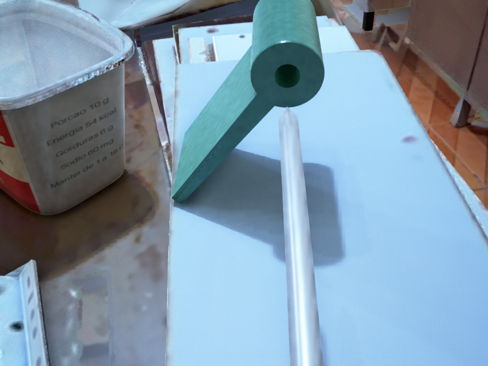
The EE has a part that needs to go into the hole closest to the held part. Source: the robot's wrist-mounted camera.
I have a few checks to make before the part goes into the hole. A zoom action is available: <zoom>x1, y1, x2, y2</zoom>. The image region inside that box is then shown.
<zoom>180, 0, 400, 220</zoom>
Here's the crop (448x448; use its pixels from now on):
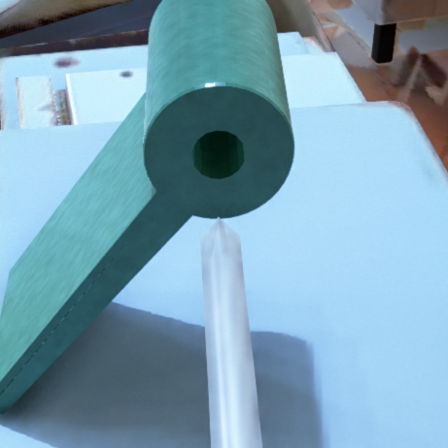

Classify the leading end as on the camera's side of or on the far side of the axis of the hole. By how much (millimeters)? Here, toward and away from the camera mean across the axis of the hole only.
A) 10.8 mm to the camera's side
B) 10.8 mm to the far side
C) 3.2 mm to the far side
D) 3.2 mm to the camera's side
D

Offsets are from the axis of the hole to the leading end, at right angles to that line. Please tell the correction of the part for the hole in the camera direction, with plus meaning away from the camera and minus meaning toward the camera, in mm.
+3.2 mm

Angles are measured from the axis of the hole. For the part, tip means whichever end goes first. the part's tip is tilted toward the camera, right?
no

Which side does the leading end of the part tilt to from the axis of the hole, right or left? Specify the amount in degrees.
1° left

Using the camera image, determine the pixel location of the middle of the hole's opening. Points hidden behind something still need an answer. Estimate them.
(218, 155)

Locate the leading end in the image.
(218, 219)

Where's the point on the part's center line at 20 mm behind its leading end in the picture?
(225, 307)

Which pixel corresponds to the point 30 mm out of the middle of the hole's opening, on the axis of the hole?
(224, 273)

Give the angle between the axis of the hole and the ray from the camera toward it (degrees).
29

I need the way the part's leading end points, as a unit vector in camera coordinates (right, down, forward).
[0.03, -0.60, 0.80]

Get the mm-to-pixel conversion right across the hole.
7.0

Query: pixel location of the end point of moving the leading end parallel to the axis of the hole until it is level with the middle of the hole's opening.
(214, 135)
